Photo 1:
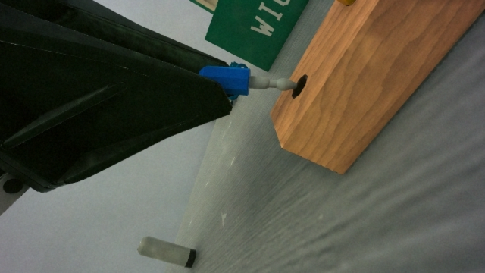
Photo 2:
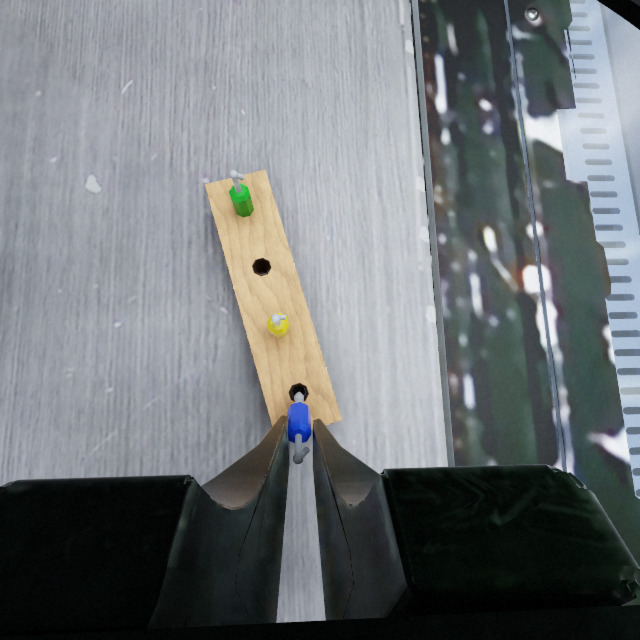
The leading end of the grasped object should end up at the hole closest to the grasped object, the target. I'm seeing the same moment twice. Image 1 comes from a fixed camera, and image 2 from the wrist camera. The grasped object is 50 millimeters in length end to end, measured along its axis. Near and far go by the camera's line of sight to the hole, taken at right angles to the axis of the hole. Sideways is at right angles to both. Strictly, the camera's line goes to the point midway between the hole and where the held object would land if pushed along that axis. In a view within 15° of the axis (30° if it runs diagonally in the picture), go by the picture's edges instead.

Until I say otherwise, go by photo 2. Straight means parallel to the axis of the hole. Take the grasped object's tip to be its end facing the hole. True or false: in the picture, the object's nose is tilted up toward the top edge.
True
